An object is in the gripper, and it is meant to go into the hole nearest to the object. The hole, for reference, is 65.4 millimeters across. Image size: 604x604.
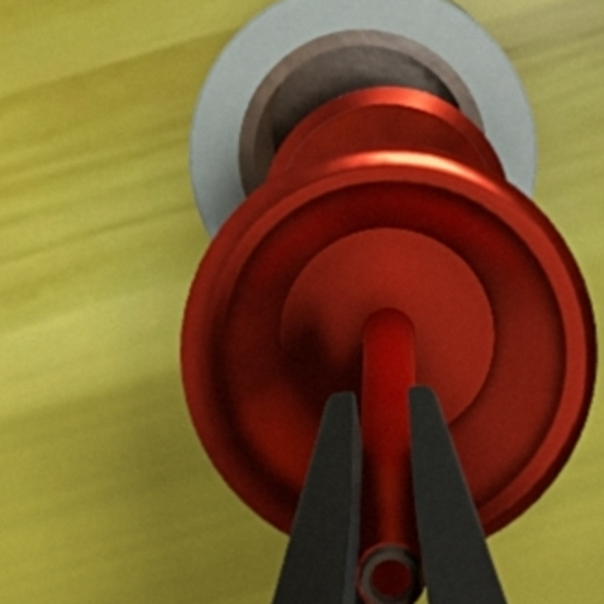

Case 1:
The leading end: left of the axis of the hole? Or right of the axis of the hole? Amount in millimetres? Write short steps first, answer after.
Leading end at (386, 209), hole at (362, 154)
Gap along the axis ≈ 34.1 mm
Pushed straight in, it lands at (387, 174)
Its miss has a component of 25.3 px right
Scale that way ≈ 3.33 px/mm
Offset = 25.3 / 3.33 = 7.6 mm
=> 7.6 mm right
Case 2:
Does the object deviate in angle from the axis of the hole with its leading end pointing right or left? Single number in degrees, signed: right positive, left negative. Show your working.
Leading end at (386, 209)
50 mm back along its center line: (387, 291)
If it were straight, that would be at (385, 286)
The difference has a component of 2.5 px right
At about 4.91 px/mm, that's 2.5 / 4.91 = 0.5 mm
Its rear end leans asin(0.5 / 50) = 1° that way, so its leading end points left
=> -1
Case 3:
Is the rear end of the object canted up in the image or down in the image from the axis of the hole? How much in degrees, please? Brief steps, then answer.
Leading end at (386, 209)
50 mm back along its center line: (387, 291)
If it were straight, that would be at (385, 286)
The difference has a component of 5.5 px down in the image
At about 4.97 px/mm, that's 5.5 / 4.97 = 1.1 mm
Its rear end leans asin(1.1 / 50) = 1° that way, so its leading end points up in the image
=> 1° down
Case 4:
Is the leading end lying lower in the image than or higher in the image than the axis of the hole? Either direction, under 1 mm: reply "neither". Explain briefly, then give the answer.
Leading end at (386, 209), hole at (362, 154)
Gap along the axis ≈ 34.1 mm
Pushed straight in, it lands at (387, 174)
Its miss has a component of 20.0 px down in the image
Scale that way ≈ 3.36 px/mm
Offset = 20.0 / 3.36 = 6.0 mm
=> lower
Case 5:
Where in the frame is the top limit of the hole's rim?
(362, 44)
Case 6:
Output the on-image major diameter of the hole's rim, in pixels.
220
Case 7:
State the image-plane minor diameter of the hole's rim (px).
216
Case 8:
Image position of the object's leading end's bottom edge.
(387, 333)
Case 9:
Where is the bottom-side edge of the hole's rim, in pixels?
(362, 264)
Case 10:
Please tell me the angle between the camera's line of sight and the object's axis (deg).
18
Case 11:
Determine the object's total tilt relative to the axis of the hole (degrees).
1
